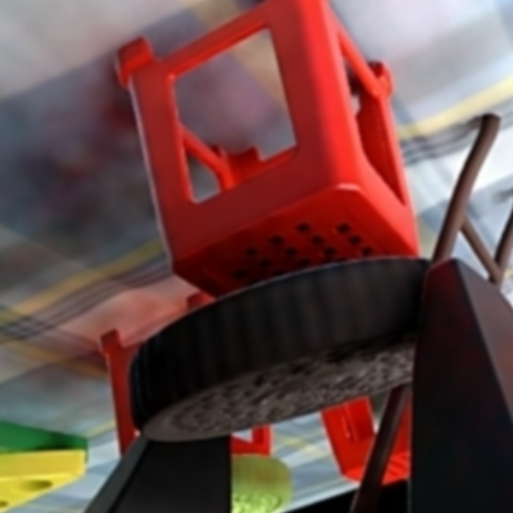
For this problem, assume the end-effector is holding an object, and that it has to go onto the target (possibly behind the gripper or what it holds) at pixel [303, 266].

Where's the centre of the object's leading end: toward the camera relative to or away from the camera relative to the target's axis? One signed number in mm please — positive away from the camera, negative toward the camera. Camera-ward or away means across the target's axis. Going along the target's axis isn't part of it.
+3
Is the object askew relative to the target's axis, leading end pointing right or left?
left
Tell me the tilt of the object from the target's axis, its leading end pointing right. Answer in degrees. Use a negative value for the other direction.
-3
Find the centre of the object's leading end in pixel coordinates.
(298, 324)
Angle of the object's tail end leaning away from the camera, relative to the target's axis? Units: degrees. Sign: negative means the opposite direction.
+10
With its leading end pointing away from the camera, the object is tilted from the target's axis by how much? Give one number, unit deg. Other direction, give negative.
-10
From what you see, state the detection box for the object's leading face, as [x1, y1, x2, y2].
[128, 251, 458, 380]
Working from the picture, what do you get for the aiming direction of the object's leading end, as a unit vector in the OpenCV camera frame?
[-0.25, -0.80, 0.54]
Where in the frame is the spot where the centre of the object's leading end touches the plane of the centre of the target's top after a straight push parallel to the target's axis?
(289, 279)
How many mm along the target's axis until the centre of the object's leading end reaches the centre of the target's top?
7 mm
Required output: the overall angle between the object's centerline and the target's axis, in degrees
10°
